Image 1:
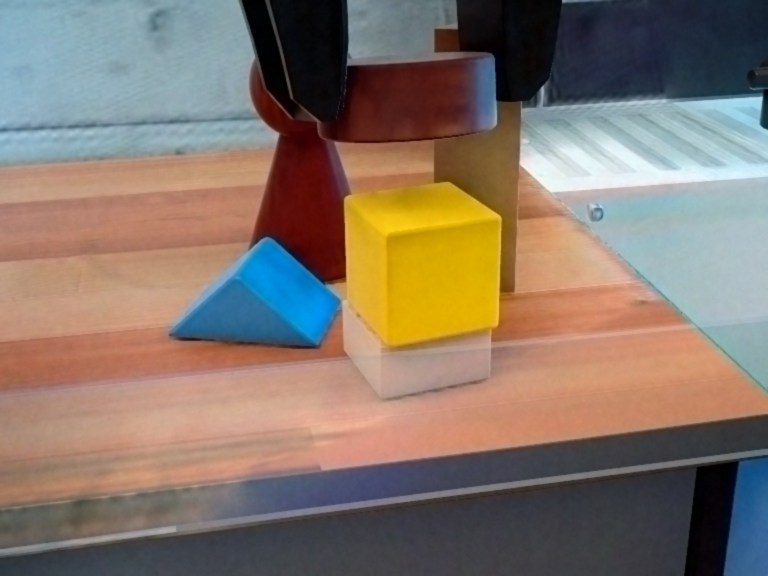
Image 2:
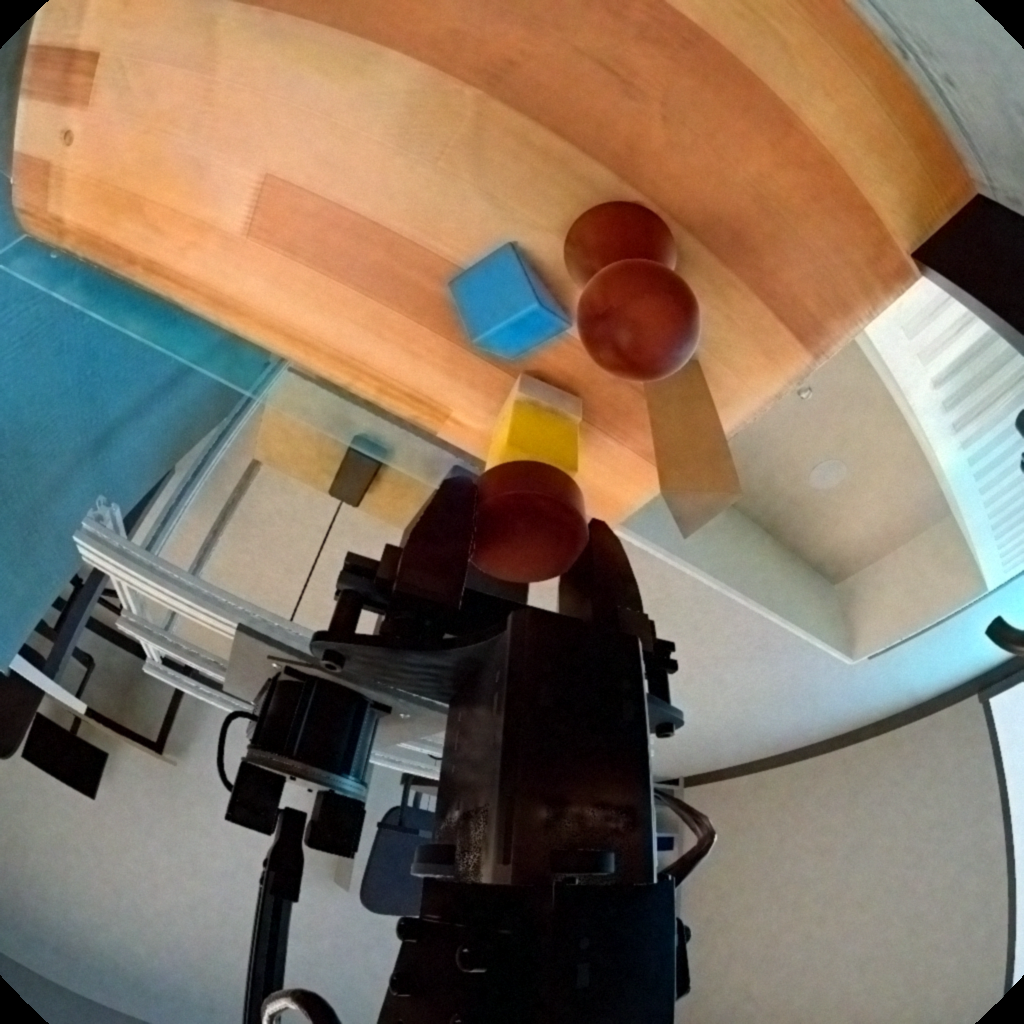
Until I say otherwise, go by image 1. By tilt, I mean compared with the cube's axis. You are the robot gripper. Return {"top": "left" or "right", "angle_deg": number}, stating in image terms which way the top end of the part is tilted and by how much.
{"top": "left", "angle_deg": 3}
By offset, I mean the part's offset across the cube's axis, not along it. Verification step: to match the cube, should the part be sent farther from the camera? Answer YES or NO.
NO
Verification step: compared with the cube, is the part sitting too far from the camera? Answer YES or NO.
YES
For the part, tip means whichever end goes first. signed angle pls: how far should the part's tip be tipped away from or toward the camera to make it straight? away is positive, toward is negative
+9°
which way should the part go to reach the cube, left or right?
right
